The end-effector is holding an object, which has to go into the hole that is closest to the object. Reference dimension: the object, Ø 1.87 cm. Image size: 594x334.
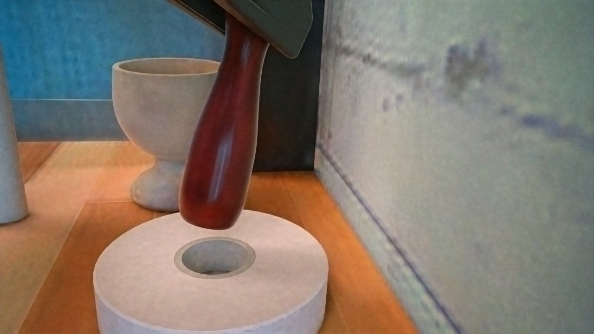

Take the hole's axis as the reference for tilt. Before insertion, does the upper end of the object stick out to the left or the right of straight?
right

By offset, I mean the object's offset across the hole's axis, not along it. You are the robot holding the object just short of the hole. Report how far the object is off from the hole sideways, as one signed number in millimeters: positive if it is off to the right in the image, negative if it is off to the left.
-2 mm

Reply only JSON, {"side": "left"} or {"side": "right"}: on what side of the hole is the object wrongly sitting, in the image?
{"side": "left"}

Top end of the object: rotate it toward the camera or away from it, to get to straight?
Toward
